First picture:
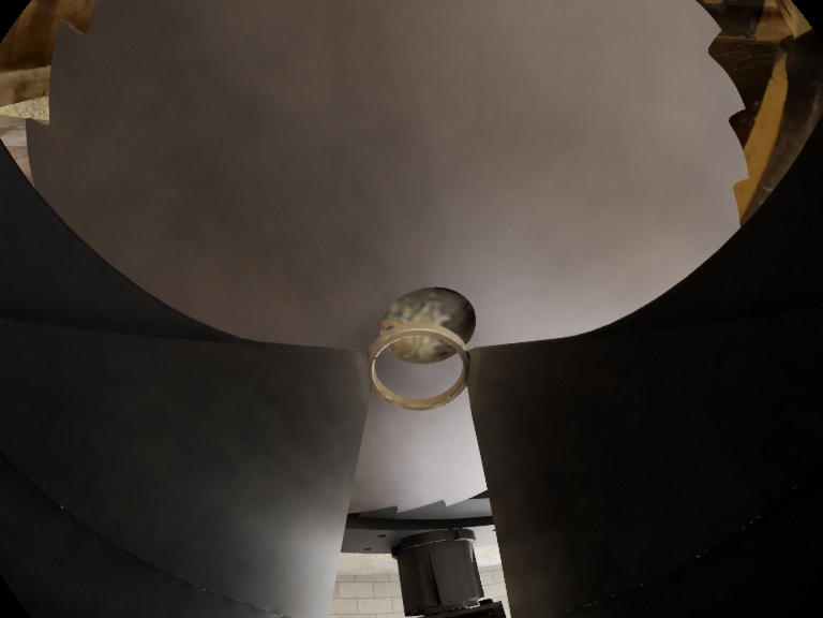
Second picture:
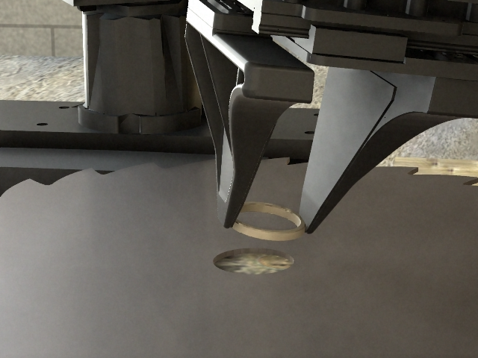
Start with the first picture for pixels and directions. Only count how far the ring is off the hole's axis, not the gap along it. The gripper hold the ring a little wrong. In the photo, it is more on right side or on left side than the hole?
Left side
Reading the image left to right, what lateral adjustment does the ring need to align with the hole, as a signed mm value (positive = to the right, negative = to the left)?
+5.9 mm
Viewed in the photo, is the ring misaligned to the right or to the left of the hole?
Left
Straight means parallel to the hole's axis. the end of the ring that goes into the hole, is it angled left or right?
right
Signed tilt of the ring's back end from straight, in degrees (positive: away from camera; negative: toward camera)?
-7°
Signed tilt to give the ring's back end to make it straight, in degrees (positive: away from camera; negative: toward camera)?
+7°
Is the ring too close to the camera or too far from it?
Too far
